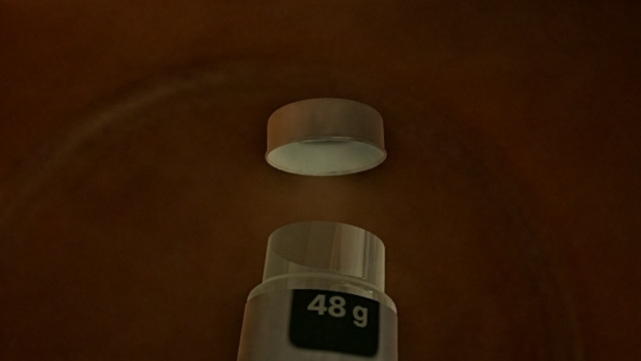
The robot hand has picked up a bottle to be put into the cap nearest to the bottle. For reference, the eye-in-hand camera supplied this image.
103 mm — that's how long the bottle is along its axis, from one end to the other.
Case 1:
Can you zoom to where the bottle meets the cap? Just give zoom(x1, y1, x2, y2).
zoom(190, 21, 530, 361)
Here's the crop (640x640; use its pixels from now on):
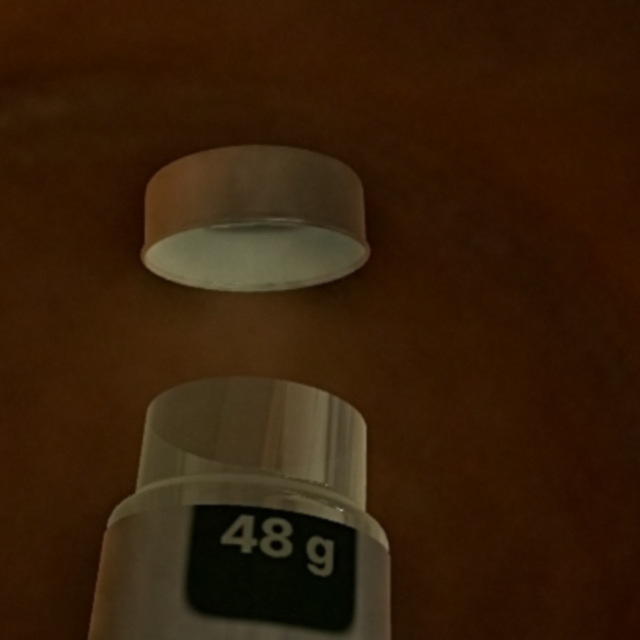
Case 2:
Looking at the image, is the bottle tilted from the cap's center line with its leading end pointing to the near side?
no
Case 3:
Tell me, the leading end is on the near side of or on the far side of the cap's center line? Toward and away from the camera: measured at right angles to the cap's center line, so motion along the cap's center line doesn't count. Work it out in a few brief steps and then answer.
Leading end at (256, 426), cap at (255, 259)
Gap along the axis ≈ 30.6 mm
Pushed straight in, it lands at (252, 248)
Its miss has a component of 10.6 px to the near side
Scale that way ≈ 1.8 px/mm
Offset = 10.6 / 1.8 = 5.9 mm
So: near side
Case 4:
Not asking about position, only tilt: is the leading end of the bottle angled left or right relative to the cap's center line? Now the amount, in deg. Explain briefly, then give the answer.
Leading end at (256, 426)
30 mm back along its center line: (241, 614)
If it were straight, that would be at (259, 620)
The difference has a component of 17.1 px left
At about 6.62 px/mm, that's 17.1 / 6.62 = 2.6 mm
Its rear end leans asin(2.6 / 30) = 5° that way, so its leading end points right
So: right, 5°
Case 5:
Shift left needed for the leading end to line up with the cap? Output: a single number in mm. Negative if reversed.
-0.4
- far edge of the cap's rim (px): (255, 290)
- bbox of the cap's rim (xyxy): [145, 220, 366, 289]
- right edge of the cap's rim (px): (366, 257)
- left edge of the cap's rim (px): (144, 261)
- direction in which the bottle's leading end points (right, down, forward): [0.08, -0.85, 0.52]
